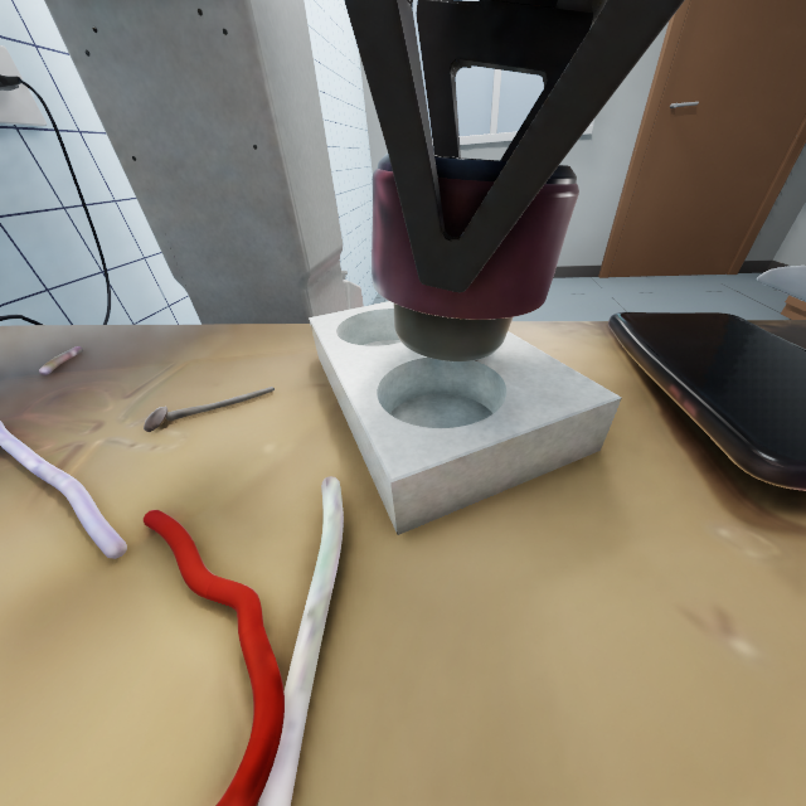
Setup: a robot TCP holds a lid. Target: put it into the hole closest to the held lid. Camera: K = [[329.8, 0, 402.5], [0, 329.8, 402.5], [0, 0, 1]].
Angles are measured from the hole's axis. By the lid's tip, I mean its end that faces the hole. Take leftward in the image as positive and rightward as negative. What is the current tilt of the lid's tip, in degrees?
7°
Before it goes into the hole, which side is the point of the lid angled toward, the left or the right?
It's angled toward the left.
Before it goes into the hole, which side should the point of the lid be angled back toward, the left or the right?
It should be angled back toward the right.
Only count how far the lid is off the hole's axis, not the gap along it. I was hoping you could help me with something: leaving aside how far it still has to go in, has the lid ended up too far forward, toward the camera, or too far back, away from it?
back
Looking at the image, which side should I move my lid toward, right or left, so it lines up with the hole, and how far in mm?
Left, 3.0 mm
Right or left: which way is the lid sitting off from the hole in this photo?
right
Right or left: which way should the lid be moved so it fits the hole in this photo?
left
